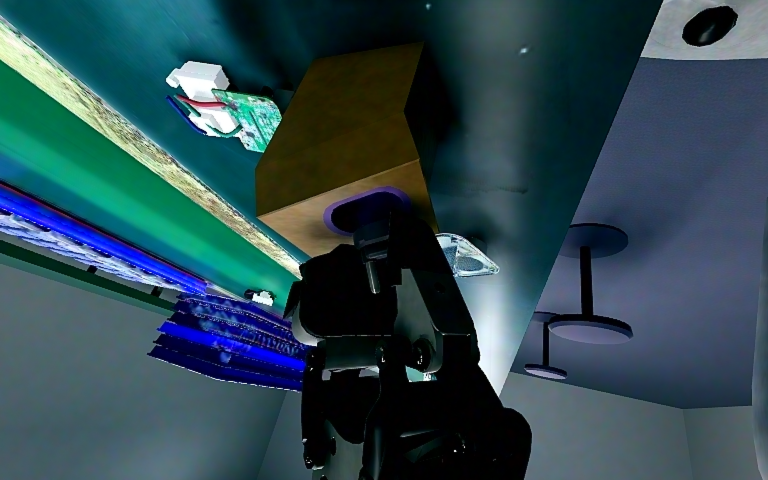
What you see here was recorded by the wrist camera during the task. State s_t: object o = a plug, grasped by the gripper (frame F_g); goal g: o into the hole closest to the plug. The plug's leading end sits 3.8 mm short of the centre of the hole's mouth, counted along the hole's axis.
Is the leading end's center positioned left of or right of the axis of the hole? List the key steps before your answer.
Leading end at (383, 227), hole at (368, 214)
Gap along the axis ≈ 3.8 mm
Pushed straight in, it lands at (381, 220)
Its miss has a component of 12.0 px right
Scale that way ≈ 2.25 px/mm
Offset = 12.0 / 2.25 = 5.3 mm
So: right
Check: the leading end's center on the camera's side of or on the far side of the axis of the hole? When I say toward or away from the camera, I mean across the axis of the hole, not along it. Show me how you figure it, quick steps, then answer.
Leading end at (383, 227), hole at (368, 214)
Gap along the axis ≈ 3.8 mm
Pushed straight in, it lands at (381, 220)
Its miss has a component of 9.0 px away from the camera
Scale that way ≈ 1.17 px/mm
Offset = 9.0 / 1.17 = 7.7 mm
So: far side
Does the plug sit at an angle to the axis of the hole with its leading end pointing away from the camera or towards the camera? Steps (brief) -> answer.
Leading end at (383, 227)
10 mm back along its center line: (388, 248)
If it were straight, that would be at (388, 246)
The difference has a component of 2.3 px away from the camera
At about 0.98 px/mm, that's 2.3 / 0.98 = 2.3 mm
Its rear end leans asin(2.3 / 10) = 13° that way, so its leading end points towards the camera
So: towards
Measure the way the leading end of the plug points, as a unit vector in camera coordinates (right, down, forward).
[-0.21, -0.95, 0.23]
